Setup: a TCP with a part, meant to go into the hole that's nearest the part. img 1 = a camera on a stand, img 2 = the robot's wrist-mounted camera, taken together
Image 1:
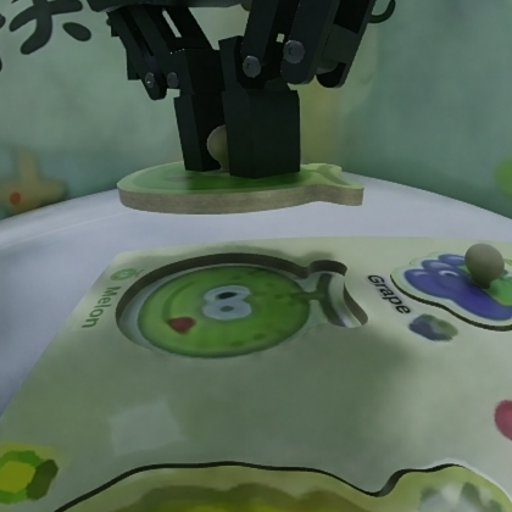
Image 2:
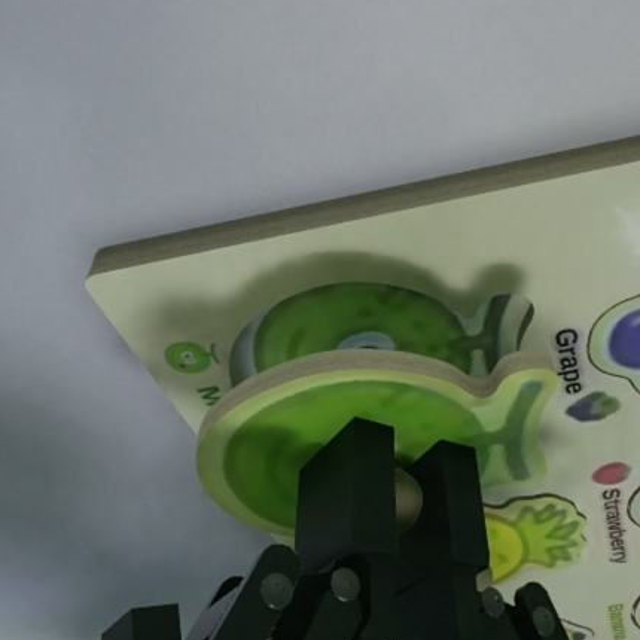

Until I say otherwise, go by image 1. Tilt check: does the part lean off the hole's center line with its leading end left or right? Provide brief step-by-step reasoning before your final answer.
Leading end at (245, 183)
10 mm back along its center line: (244, 145)
If it were straight, that would be at (242, 145)
The difference has a component of 2.1 px right
At about 4.0 px/mm, that's 2.1 / 4.0 = 0.5 mm
Its tail end leans asin(0.5 / 10) = 3° that way, so its leading end points left
Answer: Left

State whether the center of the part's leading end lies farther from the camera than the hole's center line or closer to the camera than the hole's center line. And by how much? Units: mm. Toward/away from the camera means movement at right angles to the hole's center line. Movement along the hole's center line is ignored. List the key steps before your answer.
Image 1: leading end at (245, 183), hole at (245, 287)
Image 2: leading end at (391, 436), hole at (393, 374)
Let g be the gap along the axis, d the offset away from image 1's camera, and s the offset to the right in image 1
s ≈ 1.7 mm
In image 1 it looks 27.0 mm out along the axis: 0.91 g + 0.42 d = 27.0
In image 2 it looks 10.5 mm out along the axis: 0.77 g - 0.63 d - 0.12 s = 10.5
Solving: g = 24.0 mm, d = 12.3 mm
Answer: Farther, 12.3 mm

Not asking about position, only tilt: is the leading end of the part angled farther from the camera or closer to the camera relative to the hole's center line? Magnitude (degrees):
Farther, 4°
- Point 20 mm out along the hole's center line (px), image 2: (395, 458)
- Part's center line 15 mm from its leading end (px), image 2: (399, 517)
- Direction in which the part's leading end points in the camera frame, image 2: [-0.17, -0.73, 0.66]
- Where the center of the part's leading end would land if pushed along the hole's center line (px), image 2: (389, 333)
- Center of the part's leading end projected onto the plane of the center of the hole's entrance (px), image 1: (250, 268)

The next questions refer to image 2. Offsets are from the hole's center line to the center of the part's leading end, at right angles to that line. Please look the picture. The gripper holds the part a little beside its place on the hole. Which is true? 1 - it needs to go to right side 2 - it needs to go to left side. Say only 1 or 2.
1
